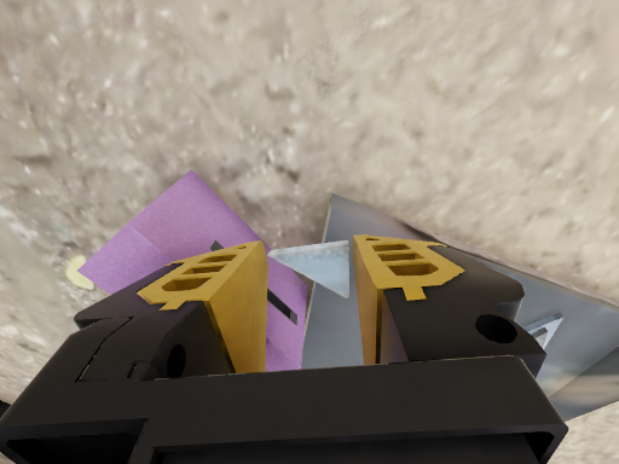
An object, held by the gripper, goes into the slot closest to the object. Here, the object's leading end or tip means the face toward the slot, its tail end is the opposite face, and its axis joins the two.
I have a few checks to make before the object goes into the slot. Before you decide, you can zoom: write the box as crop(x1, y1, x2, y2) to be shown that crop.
crop(160, 180, 400, 420)
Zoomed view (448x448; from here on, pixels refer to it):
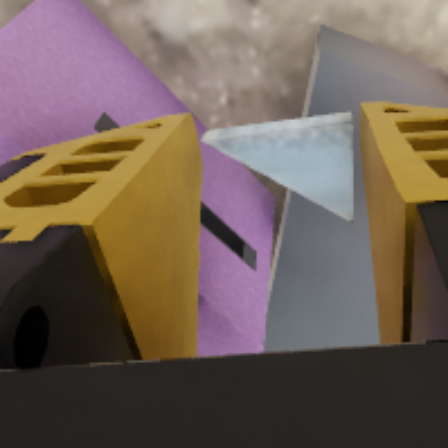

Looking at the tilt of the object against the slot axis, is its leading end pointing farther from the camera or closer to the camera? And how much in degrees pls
10 degrees farther

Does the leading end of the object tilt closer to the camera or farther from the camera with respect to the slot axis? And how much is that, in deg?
10 degrees farther

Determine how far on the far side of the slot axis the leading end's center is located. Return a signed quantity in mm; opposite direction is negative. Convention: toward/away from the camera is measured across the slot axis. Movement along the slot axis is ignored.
+0.6

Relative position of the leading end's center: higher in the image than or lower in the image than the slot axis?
lower

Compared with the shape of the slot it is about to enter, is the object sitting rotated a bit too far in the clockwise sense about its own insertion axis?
No

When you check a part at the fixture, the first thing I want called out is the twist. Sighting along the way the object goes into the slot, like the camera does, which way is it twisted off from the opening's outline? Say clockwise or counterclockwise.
counterclockwise

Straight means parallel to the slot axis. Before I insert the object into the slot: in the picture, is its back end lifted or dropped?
Lifted

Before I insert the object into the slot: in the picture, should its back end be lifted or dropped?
Dropped

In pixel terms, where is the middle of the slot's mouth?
(183, 196)

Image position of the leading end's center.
(281, 179)

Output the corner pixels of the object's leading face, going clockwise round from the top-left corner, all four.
(202, 131), (351, 212), (352, 223), (201, 141)

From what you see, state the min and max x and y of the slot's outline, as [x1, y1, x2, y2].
[111, 127, 245, 259]

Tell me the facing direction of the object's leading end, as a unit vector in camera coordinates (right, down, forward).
[-0.61, 0.63, 0.48]

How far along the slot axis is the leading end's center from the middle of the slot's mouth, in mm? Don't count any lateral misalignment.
24.7 mm

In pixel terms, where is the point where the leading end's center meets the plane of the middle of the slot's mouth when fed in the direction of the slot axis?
(203, 227)

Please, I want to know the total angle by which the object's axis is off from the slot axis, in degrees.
14
